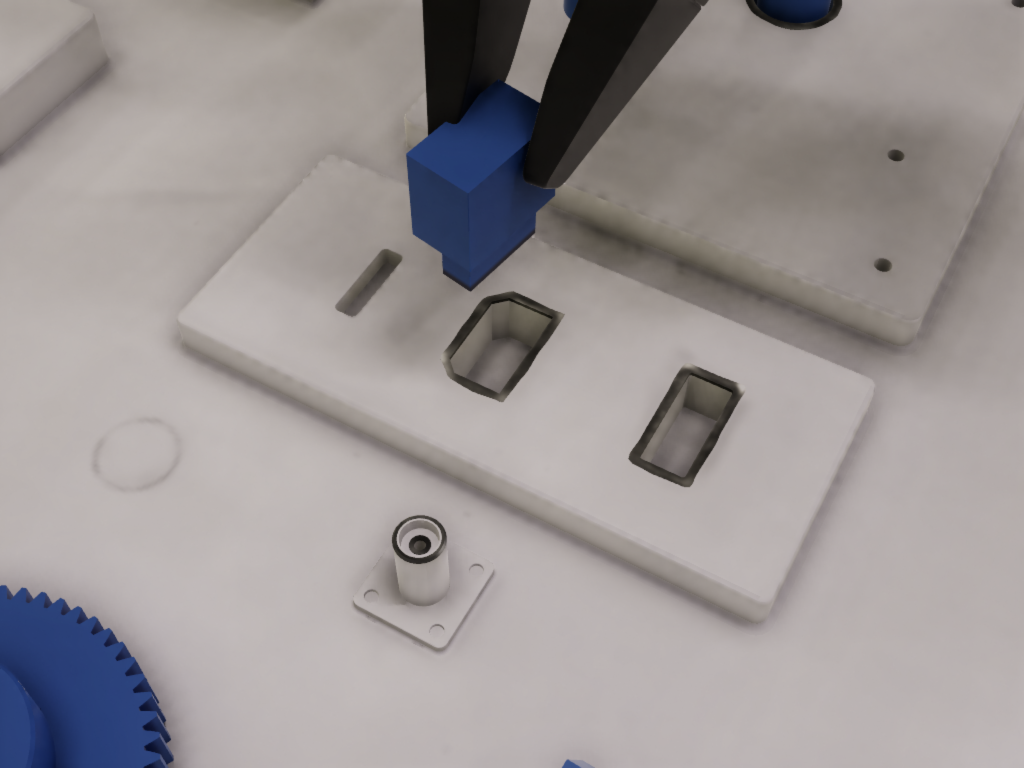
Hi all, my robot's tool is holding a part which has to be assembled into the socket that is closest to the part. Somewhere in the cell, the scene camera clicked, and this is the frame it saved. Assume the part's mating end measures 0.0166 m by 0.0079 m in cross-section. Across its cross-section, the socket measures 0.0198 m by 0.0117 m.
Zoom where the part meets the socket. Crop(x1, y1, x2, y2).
crop(240, 0, 710, 470)
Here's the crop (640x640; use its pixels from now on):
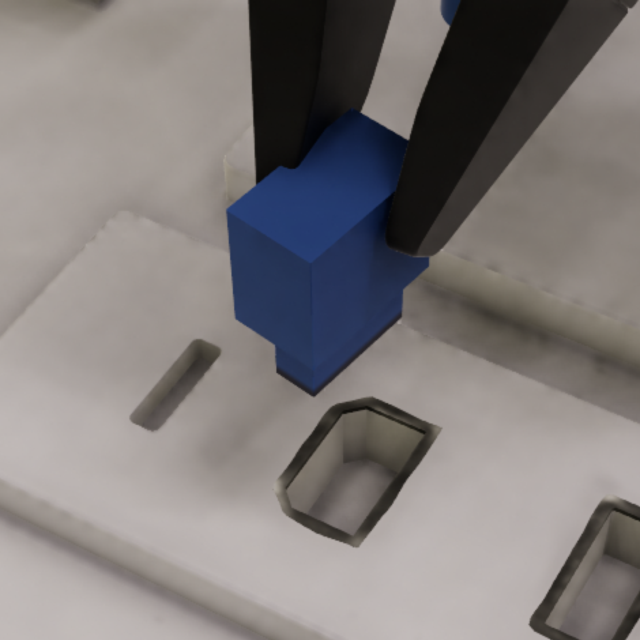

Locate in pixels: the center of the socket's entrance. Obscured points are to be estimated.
(352, 465)

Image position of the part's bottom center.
(333, 340)

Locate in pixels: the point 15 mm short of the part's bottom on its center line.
(332, 253)

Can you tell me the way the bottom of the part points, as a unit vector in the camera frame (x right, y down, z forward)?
[-0.01, 0.57, 0.82]

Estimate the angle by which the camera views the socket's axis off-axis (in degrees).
38

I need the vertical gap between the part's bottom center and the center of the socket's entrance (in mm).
23.2

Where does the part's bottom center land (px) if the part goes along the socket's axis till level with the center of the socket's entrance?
(335, 459)

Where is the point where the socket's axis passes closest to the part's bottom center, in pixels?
(351, 346)

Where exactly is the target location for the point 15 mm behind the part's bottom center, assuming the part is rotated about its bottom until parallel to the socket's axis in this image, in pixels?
(332, 250)

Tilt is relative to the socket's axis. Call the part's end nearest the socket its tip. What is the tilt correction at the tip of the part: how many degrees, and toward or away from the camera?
2° toward the camera

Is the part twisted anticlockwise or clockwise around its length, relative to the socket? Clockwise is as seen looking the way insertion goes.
clockwise

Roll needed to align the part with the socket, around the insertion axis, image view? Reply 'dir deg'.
ccw 10

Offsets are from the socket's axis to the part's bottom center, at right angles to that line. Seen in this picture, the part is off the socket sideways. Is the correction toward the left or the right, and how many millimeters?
Toward the right, 2.1 mm

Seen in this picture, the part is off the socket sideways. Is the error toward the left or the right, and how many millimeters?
Toward the left, 2.1 mm

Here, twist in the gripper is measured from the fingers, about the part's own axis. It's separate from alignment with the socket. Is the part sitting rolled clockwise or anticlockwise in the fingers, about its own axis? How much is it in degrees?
14° clockwise

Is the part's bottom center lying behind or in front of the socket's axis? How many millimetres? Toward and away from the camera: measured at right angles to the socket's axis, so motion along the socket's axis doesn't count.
1.1 mm behind

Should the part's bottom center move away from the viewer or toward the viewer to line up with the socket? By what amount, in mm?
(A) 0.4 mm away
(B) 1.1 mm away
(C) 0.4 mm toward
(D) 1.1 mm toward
D
